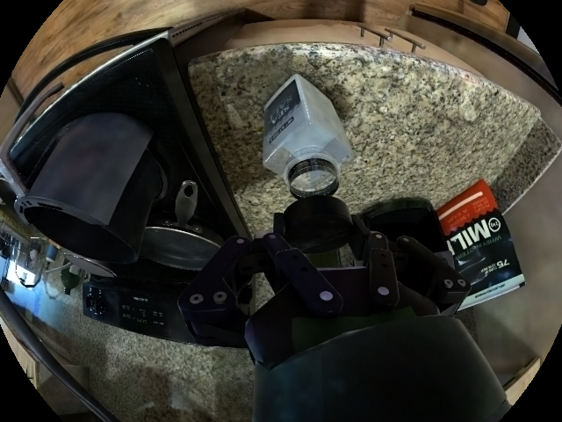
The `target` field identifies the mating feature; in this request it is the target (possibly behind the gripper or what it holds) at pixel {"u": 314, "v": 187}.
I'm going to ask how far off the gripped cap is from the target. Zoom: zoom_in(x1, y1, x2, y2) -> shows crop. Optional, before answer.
zoom_in(270, 130, 390, 250)
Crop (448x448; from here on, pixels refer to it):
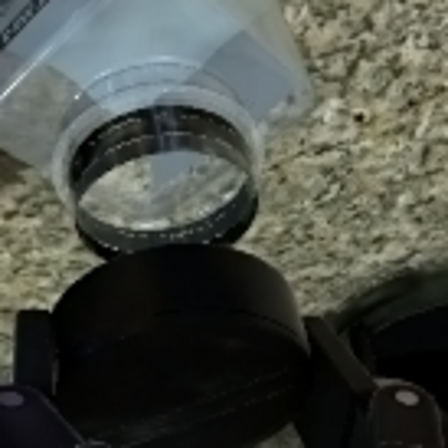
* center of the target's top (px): (167, 216)
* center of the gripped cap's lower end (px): (173, 329)
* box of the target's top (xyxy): [68, 146, 263, 273]
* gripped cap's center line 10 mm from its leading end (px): (178, 368)
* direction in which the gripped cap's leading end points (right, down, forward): [-0.01, -0.78, 0.63]
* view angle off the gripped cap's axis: 53°
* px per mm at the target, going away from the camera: 2.5
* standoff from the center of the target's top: 35.2 mm
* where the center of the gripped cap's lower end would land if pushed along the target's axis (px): (153, 202)
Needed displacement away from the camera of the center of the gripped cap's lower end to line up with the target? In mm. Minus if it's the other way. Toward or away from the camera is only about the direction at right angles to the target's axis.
6.1
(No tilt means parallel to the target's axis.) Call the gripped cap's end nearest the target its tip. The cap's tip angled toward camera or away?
away
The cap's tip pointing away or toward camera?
away
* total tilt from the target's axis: 7°
